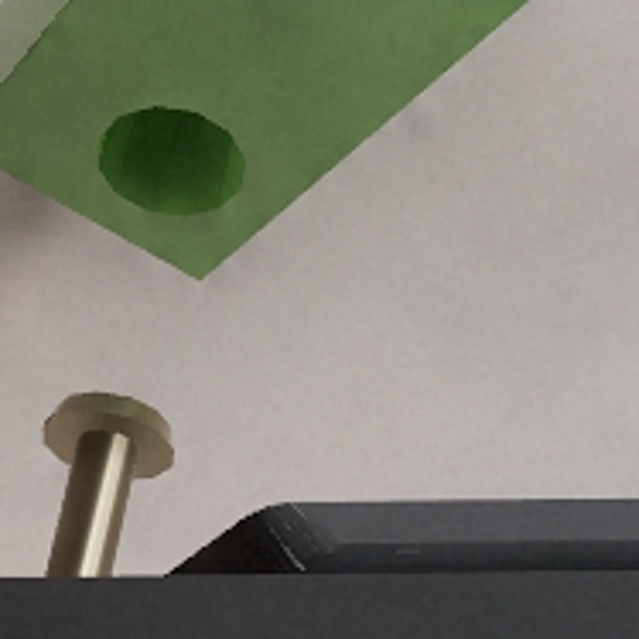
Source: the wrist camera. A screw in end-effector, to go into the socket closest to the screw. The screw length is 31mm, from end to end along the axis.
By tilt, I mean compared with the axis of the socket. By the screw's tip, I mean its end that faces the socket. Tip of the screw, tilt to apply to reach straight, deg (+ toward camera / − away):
-5°
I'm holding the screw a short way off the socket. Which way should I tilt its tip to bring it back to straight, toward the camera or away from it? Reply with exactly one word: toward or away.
away
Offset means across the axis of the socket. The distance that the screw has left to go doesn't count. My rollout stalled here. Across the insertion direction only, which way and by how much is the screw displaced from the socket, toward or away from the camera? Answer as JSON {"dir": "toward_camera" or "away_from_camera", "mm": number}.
{"dir": "toward_camera", "mm": 2}
